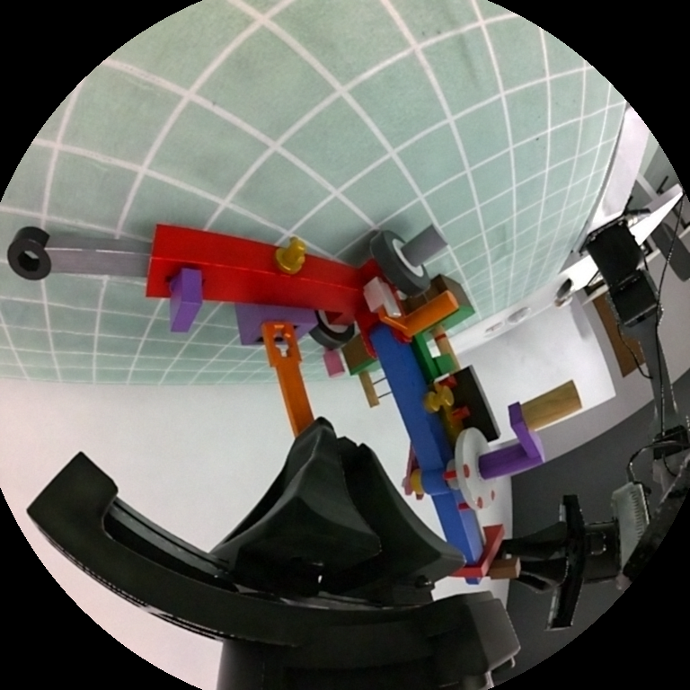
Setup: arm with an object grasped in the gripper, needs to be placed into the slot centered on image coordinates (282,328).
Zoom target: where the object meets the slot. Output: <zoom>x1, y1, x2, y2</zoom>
<zoom>190, 270, 370, 450</zoom>
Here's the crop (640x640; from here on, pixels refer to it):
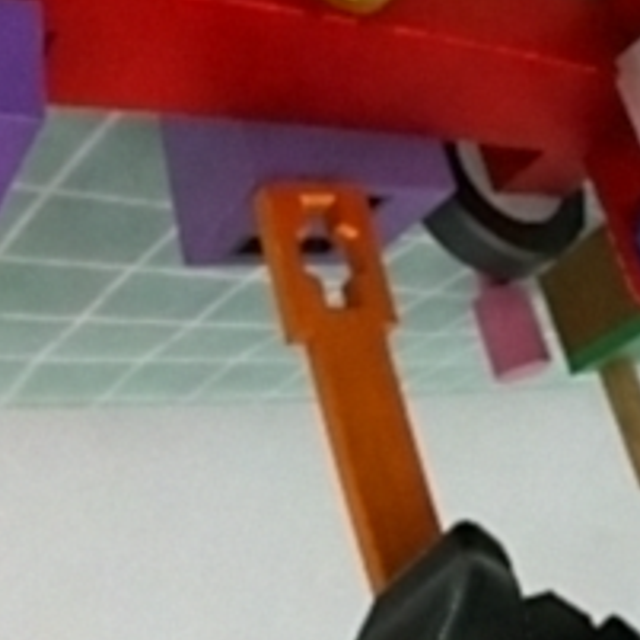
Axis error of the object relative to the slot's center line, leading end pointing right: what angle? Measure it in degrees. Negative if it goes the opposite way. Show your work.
Leading end at (309, 191)
50 mm back along its center line: (387, 494)
If it were straight, that would be at (393, 493)
The difference has a component of 5.7 px left
At about 6.79 px/mm, that's 5.7 / 6.79 = 0.8 mm
Its tail end leans asin(0.8 / 50) = 1° that way, so its leading end points right
Answer: 1
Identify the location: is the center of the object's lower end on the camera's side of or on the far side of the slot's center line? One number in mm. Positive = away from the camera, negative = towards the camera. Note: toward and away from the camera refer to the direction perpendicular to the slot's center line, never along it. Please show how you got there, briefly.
Leading end at (309, 191), slot at (329, 205)
Gap along the axis ≈ 2.9 mm
Pushed straight in, it lands at (305, 176)
Its miss has a component of 34.1 px towards the camera
Scale that way ≈ 2.57 px/mm
Offset = 34.1 / 2.57 = 13.3 mm
Answer: -13.3
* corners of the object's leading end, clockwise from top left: (264, 182), (363, 184), (350, 199), (252, 199)
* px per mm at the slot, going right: 5.6
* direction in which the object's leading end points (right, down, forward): [-0.31, -0.90, 0.31]
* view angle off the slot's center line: 65°
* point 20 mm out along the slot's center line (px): (357, 309)
